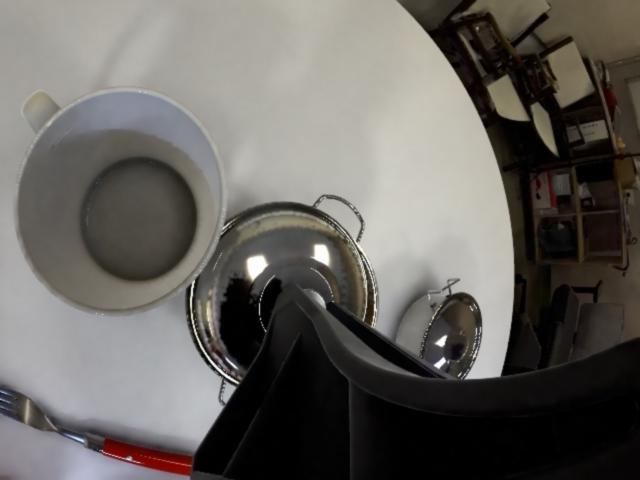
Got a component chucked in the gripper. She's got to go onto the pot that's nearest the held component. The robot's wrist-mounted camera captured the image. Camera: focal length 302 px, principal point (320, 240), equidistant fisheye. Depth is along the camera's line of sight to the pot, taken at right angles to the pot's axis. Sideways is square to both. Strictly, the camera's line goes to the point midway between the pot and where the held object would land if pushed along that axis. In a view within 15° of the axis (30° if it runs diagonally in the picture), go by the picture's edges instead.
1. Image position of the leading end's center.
(287, 302)
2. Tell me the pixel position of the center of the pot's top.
(304, 313)
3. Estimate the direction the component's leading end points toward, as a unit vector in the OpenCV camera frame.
[-0.48, 0.02, 0.88]
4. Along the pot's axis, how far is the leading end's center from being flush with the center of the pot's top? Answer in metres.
0.0028 m
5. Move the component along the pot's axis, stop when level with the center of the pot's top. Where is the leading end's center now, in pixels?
(285, 301)
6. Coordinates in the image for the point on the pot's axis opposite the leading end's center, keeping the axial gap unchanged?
(306, 314)
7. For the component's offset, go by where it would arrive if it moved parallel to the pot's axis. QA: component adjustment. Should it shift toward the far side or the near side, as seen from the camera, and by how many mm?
Far side, 12.0 mm
